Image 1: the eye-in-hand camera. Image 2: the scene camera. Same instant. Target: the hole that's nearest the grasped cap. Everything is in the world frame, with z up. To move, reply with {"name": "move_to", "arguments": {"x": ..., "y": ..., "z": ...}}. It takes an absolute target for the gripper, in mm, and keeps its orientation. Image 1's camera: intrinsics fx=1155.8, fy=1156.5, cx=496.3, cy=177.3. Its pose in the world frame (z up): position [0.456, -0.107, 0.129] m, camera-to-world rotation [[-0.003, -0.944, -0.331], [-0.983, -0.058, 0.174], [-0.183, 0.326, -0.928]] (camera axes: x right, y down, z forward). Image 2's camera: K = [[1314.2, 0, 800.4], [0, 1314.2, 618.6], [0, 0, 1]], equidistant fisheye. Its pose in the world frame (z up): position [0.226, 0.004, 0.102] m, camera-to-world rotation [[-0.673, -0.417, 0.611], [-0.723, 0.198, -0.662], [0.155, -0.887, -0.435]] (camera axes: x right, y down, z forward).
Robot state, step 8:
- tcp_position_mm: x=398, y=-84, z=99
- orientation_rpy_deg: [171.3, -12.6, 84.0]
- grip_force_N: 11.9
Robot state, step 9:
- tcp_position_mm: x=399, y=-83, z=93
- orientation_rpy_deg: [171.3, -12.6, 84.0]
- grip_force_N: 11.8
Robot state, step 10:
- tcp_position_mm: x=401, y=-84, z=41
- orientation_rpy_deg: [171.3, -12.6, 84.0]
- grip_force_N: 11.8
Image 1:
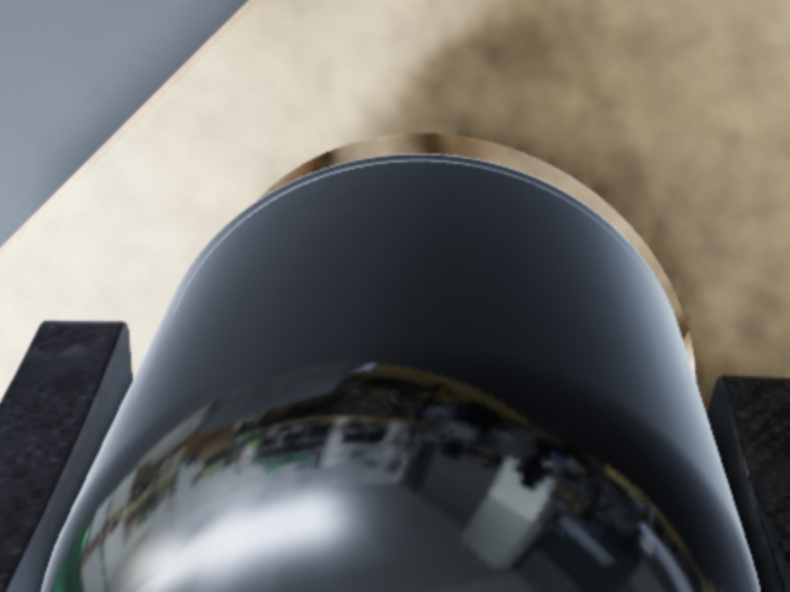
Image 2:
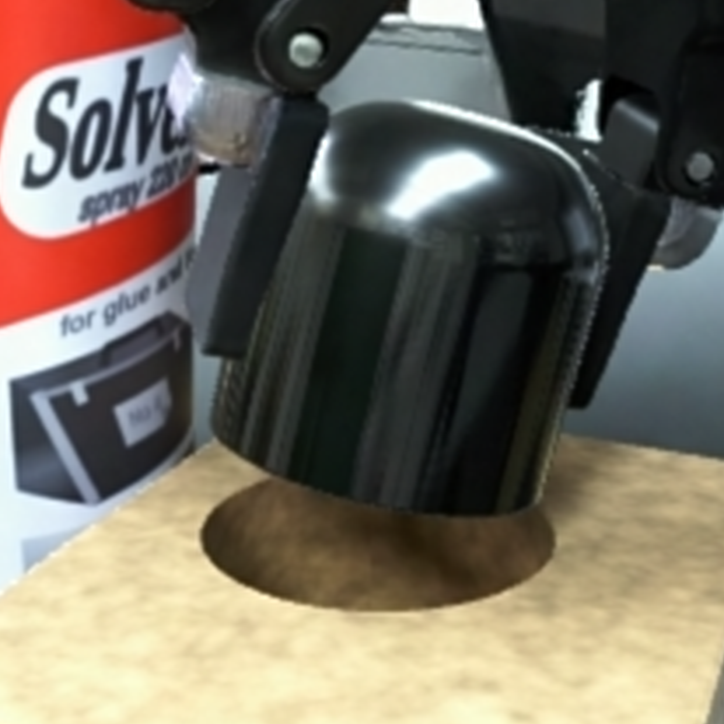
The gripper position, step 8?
x=398, y=-84, z=99

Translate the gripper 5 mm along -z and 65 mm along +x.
{"name": "move_to", "arguments": {"x": 466, "y": -84, "z": 36}}
